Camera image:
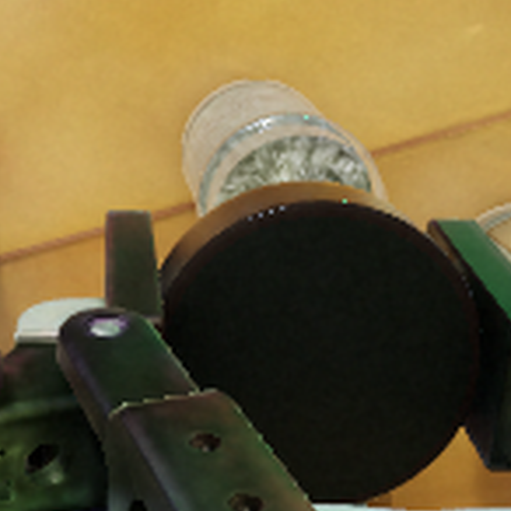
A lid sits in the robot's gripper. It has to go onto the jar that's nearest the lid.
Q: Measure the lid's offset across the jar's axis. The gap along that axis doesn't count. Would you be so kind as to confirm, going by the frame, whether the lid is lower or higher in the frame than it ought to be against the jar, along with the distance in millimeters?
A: Higher, 6 mm
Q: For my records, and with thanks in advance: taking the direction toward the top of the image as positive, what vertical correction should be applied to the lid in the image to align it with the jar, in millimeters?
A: -6 mm
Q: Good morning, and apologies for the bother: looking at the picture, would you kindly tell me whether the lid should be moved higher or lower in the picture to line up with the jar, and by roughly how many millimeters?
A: Lower, by 6 mm
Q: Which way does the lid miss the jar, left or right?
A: left
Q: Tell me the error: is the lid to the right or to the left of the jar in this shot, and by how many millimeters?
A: To the left, 15 millimeters
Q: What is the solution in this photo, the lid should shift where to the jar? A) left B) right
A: B
